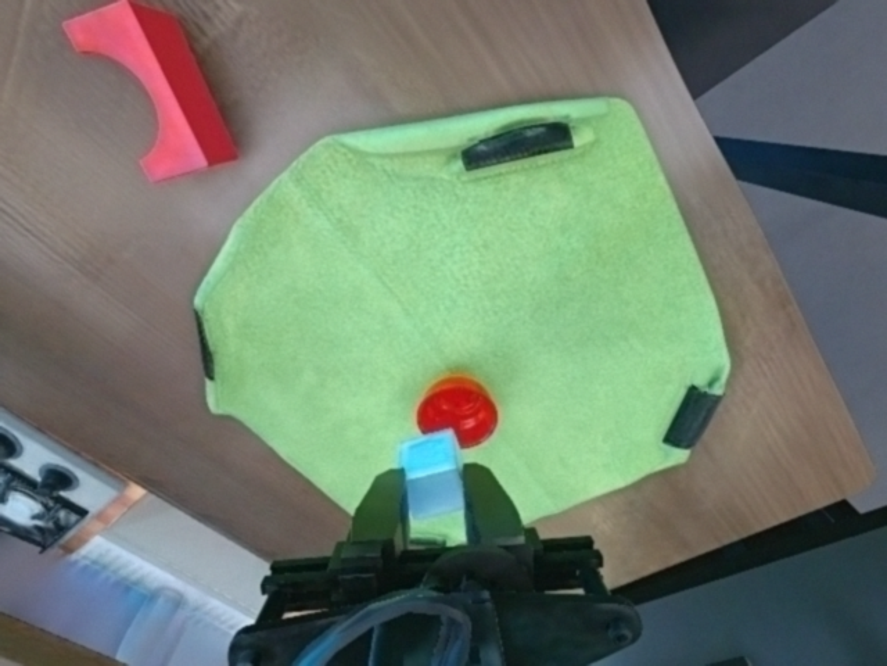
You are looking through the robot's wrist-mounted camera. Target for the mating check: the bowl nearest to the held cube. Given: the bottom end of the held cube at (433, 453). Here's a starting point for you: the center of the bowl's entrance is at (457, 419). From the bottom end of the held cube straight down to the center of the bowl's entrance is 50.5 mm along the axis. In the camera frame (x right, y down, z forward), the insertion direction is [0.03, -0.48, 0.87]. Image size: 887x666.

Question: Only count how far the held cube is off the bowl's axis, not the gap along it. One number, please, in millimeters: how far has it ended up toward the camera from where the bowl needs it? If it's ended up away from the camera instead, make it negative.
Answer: +23.8 mm
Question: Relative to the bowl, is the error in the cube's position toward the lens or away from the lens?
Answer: Toward the lens
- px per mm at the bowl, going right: 1.7
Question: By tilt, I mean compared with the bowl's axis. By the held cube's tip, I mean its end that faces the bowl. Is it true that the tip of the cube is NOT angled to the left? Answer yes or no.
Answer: no
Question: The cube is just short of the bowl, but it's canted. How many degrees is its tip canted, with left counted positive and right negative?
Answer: +4°
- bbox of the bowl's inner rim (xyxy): [420, 389, 493, 446]
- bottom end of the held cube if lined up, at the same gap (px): (457, 491)
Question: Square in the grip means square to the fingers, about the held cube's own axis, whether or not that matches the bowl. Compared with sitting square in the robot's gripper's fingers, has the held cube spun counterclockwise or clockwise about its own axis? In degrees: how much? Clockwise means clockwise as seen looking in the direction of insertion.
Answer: 13° counterclockwise
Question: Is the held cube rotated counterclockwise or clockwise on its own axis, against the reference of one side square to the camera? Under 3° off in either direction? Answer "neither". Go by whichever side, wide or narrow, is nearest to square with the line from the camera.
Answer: counterclockwise
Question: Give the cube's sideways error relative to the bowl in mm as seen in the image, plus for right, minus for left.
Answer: -11.5 mm
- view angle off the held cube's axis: 42°
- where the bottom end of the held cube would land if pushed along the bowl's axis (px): (437, 385)
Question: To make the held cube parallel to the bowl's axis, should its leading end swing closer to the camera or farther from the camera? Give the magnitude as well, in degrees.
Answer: 3° closer
